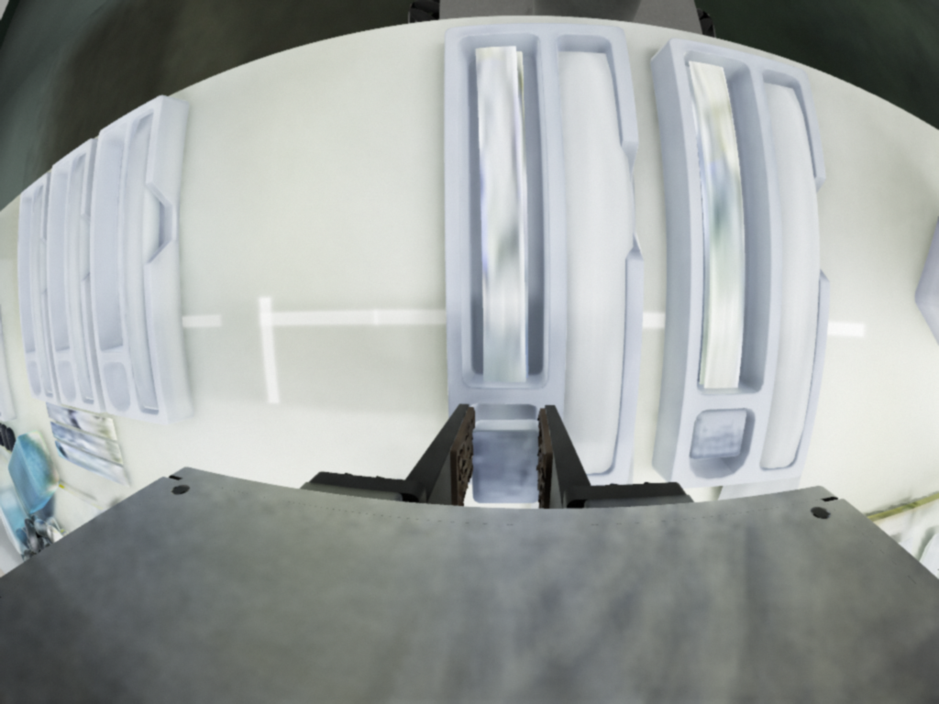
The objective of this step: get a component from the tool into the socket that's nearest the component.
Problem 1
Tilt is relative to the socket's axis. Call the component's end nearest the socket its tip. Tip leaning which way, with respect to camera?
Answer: Away from the camera.
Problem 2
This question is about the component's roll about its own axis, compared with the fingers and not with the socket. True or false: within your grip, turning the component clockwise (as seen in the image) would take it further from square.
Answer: False
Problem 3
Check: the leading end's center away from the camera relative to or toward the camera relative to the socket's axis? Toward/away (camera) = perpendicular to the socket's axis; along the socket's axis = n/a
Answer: Toward
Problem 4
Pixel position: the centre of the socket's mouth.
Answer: (503, 439)
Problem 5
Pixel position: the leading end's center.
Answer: (507, 454)
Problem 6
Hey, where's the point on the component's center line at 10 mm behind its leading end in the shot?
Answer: (506, 462)
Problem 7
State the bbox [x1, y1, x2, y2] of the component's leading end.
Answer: [474, 418, 539, 486]
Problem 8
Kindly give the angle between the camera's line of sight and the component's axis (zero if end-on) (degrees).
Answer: 20
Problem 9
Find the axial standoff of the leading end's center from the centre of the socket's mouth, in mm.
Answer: 22
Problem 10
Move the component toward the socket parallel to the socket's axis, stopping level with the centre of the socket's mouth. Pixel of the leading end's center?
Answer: (509, 434)
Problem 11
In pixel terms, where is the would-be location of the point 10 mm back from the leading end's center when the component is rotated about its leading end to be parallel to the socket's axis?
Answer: (506, 464)
